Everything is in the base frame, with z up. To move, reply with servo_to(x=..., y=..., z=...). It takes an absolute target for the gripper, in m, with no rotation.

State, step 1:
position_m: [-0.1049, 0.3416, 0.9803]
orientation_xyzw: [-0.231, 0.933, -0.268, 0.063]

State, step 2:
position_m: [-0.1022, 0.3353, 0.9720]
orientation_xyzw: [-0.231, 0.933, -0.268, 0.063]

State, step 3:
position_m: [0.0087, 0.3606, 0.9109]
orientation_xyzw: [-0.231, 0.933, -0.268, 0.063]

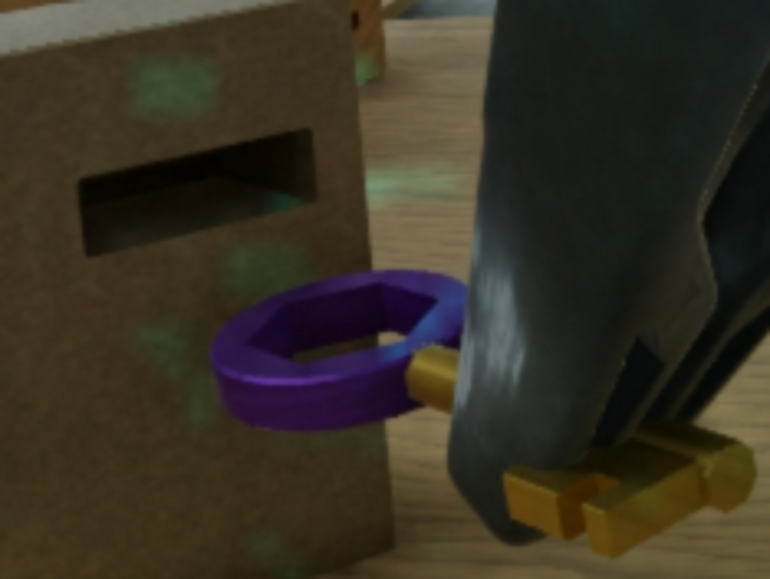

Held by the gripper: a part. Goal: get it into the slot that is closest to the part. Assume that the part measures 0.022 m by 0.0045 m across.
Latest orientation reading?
[-0.231, 0.933, -0.268, 0.063]

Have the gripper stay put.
servo_to(x=0.0087, y=0.3606, z=0.9109)
